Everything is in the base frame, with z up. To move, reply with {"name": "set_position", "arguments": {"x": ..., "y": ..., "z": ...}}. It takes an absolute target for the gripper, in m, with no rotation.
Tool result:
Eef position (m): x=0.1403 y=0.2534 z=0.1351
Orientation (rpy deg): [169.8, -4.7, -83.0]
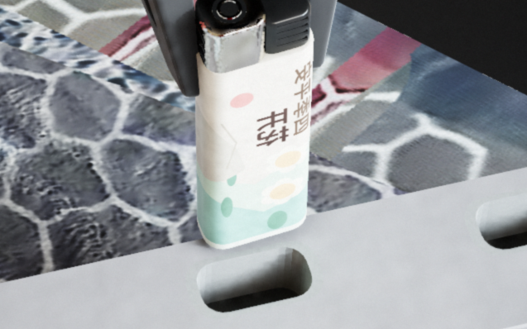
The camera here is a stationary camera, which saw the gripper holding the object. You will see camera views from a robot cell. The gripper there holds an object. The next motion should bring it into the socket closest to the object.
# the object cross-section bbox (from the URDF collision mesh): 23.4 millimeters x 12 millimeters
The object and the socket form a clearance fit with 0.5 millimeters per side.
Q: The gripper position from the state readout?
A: x=0.1403 y=0.2534 z=0.1351
